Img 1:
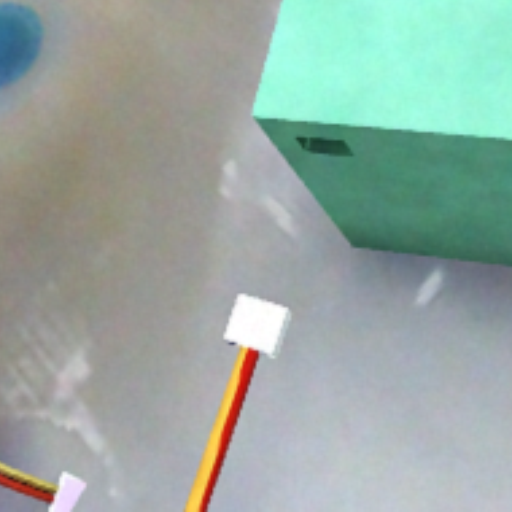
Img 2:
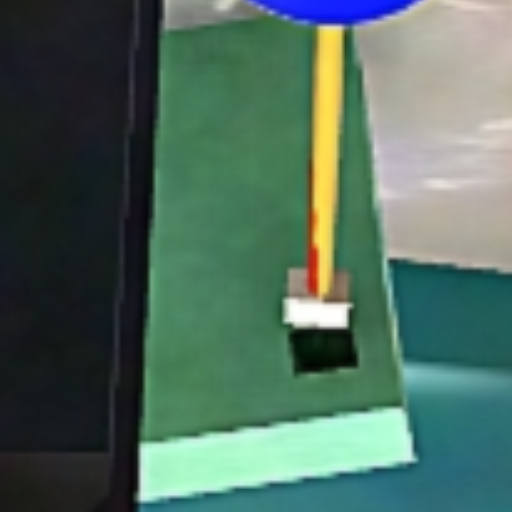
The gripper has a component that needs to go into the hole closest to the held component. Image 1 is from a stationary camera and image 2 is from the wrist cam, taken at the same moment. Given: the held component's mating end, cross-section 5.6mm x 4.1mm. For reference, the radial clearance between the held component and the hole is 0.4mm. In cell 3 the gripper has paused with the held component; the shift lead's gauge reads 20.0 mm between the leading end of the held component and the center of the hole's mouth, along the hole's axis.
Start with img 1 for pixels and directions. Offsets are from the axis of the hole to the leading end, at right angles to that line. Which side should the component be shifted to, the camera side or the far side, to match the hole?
The far side, 2.5 mm.
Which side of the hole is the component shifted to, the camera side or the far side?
The camera side, 2.5 mm.
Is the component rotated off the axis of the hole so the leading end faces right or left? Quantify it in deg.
6° right
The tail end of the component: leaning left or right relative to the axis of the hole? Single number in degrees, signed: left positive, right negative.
+6
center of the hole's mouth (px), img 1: (324, 146)
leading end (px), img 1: (266, 303)
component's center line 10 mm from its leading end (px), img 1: (233, 393)
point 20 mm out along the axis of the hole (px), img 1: (285, 313)
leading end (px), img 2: (317, 307)
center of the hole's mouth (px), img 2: (322, 347)
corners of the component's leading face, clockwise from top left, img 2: (288, 287), (349, 290), (347, 327), (286, 324)
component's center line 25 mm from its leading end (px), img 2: (321, 209)
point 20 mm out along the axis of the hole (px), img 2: (301, 276)
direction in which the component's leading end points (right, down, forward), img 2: [-0.01, 0.51, 0.86]
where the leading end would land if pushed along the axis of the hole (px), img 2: (338, 376)
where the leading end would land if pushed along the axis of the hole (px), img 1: (307, 134)
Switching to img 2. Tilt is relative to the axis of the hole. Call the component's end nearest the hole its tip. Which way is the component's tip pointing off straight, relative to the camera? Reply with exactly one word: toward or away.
away
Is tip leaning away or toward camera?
away
